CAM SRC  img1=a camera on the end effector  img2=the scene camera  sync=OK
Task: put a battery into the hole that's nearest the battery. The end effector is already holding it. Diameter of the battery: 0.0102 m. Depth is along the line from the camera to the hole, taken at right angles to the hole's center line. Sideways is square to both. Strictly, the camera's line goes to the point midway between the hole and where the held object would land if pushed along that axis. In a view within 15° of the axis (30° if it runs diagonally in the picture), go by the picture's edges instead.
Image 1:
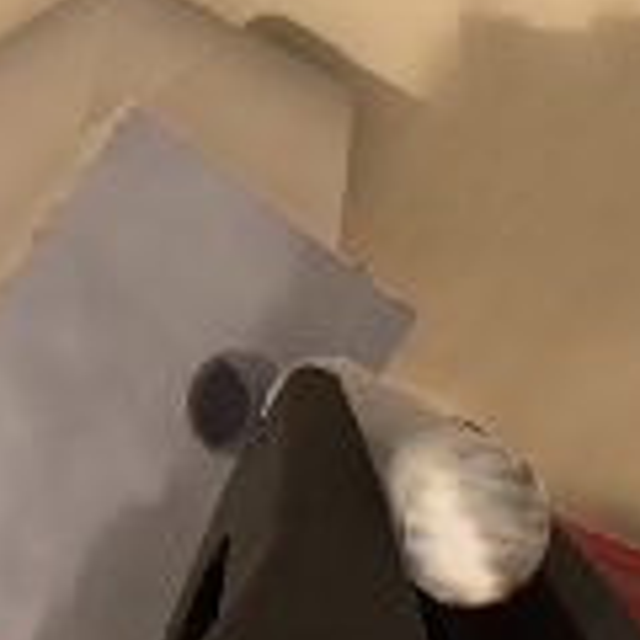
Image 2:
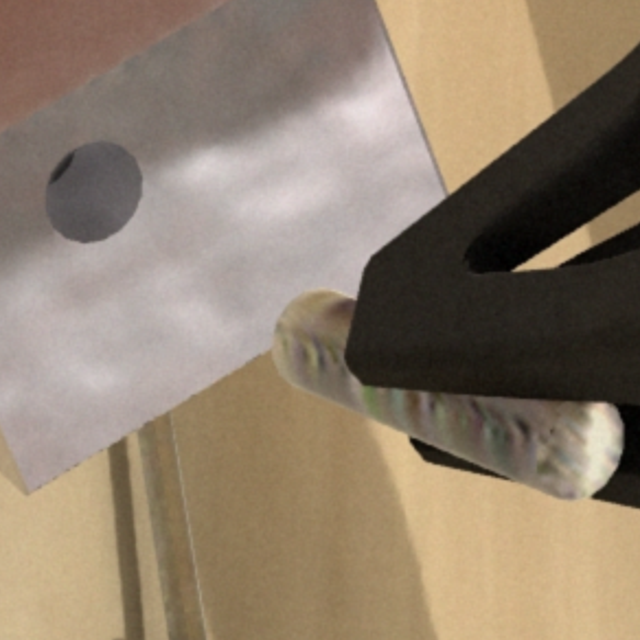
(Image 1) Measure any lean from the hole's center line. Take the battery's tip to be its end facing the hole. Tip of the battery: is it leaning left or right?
Right.
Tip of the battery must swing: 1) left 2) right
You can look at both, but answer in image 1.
1
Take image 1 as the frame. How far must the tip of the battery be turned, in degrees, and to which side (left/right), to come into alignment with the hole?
4 degrees, left
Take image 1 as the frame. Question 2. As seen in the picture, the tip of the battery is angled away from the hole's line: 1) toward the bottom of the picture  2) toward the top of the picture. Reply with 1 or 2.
2
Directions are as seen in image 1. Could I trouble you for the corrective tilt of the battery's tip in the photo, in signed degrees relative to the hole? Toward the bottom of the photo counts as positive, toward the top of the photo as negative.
+9°
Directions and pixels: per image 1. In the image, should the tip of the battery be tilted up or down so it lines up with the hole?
down
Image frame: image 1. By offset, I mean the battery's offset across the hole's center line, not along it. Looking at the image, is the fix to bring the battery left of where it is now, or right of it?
The fix is to bring it right.
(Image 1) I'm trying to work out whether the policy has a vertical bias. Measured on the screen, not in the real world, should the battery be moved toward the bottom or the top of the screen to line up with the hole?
Top
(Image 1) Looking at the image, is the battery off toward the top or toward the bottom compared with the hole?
It's off toward the bottom of the image.
